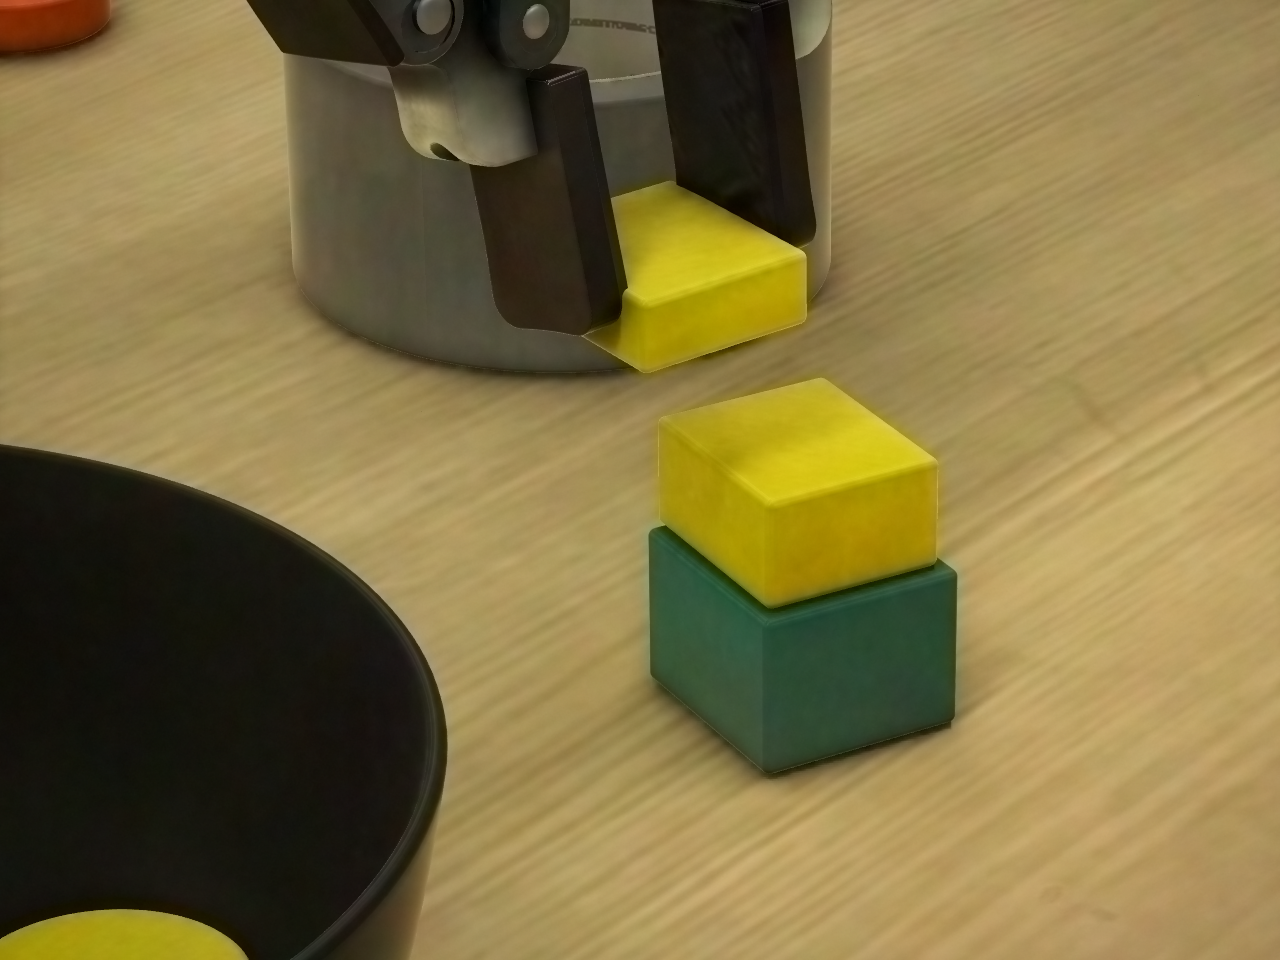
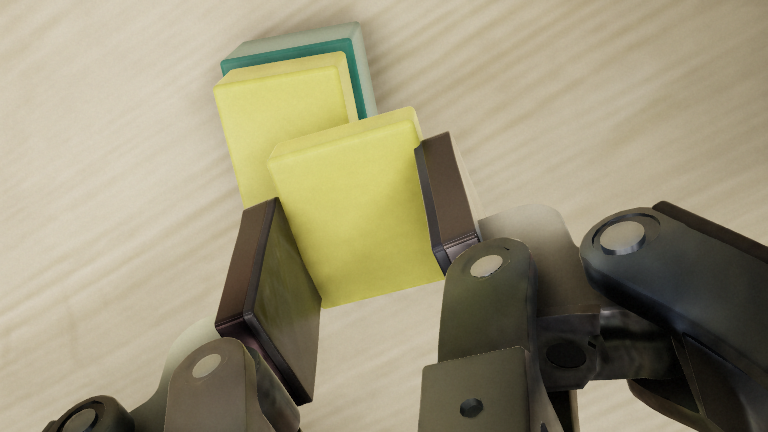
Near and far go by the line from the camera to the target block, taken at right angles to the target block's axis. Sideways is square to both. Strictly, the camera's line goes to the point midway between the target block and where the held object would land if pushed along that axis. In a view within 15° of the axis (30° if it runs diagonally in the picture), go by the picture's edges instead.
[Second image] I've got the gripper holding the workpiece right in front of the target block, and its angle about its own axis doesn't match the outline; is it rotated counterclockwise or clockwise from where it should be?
It's rotated 7° counterclockwise from where it should be.
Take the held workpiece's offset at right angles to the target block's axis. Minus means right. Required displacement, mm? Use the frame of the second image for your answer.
19 mm
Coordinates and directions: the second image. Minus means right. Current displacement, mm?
-19 mm
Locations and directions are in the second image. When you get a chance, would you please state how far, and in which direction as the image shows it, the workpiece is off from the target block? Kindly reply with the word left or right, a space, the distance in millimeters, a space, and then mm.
right 19 mm
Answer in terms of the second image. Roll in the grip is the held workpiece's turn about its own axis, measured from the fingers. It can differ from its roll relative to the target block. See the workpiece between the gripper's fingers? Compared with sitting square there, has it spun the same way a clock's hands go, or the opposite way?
It has spun the same way as a clock's hands, by 6°.
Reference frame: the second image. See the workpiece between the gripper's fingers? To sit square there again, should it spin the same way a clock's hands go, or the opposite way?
It should spin the opposite way to a clock's hands, by 6°.
